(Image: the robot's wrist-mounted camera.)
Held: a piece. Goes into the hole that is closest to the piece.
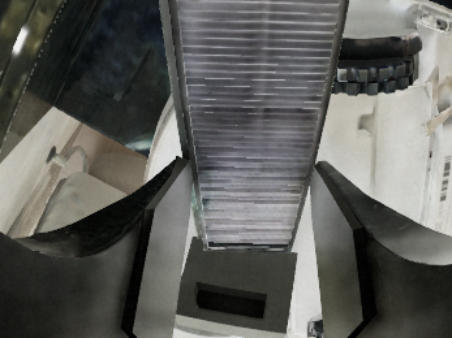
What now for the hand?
Twist the piece 8.6° clockwise, as seen from its back end. Shift the piece 9.8 mm left and 2.3 mm closer to the camera. Then guide it straight in.
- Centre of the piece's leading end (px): [243, 241]
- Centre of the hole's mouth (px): [228, 300]
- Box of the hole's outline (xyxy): [193, 282, 266, 318]
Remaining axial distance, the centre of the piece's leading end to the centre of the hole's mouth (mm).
Can't tell exactly from this far: roughly 92 to 123 mm. A closer look would help.
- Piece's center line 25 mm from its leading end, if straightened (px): [243, 218]
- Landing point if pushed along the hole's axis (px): [243, 296]
